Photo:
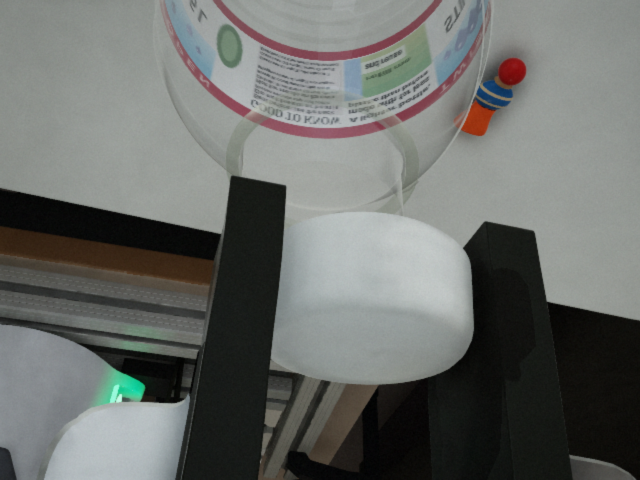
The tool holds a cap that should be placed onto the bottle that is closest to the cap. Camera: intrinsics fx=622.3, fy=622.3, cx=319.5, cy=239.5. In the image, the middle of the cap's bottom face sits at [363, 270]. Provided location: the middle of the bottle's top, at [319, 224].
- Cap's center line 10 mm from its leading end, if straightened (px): [364, 333]
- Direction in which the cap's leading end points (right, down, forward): [0.06, -0.84, 0.54]
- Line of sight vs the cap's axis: 60°
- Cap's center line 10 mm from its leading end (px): [361, 338]
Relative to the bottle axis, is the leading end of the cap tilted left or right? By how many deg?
1° right
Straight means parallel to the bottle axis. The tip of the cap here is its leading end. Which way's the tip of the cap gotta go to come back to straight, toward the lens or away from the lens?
Away
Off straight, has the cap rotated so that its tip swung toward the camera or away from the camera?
Toward the camera
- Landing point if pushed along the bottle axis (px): [363, 251]
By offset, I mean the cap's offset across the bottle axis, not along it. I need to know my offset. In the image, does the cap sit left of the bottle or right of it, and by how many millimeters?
Right of it, 6.0 mm
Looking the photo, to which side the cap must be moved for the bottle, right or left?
Left
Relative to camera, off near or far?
Far
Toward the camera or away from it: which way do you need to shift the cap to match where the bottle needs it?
Toward
